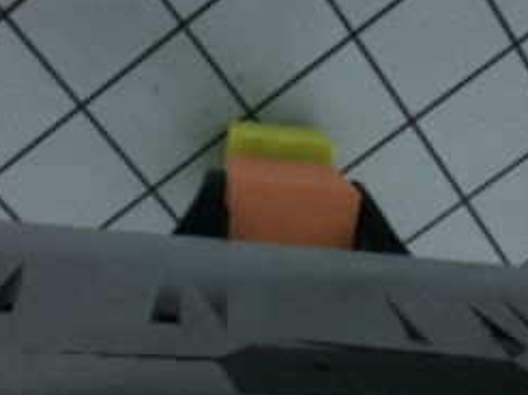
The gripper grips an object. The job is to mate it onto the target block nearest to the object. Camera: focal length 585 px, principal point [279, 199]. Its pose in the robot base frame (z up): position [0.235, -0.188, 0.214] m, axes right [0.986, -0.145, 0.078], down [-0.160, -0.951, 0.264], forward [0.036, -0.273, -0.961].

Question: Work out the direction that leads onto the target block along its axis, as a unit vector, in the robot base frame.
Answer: [0.00, 0.00, -1.00]

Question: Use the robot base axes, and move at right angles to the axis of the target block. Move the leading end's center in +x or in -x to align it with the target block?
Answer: +x

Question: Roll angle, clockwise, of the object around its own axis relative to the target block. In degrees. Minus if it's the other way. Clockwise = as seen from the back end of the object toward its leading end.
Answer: +1

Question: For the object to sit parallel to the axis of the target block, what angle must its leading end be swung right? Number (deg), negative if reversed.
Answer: +1

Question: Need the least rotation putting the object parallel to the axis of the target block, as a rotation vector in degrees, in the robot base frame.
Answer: [0, -1, 0]

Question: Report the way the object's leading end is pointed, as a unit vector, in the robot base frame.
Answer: [-0.03, 0.01, -1.00]

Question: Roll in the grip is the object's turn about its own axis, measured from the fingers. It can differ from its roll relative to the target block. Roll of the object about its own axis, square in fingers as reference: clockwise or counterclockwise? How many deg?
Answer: 0 deg

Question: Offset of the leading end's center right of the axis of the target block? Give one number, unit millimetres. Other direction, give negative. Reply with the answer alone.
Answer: -2

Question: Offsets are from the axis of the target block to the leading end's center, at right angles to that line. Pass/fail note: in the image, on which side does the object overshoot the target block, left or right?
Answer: Left

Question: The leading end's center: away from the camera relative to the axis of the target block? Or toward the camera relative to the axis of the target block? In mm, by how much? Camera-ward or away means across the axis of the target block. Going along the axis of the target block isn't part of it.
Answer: Away, 5 mm
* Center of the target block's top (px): [276, 193]
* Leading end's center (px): [275, 211]
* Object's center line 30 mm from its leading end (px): [286, 243]
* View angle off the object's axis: 18 deg

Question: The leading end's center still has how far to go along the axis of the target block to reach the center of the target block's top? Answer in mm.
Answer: Hard to tell from this far: roughly 0 to 9 mm. A closer look would help.
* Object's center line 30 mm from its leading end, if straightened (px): [283, 243]
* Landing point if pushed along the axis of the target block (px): [274, 208]
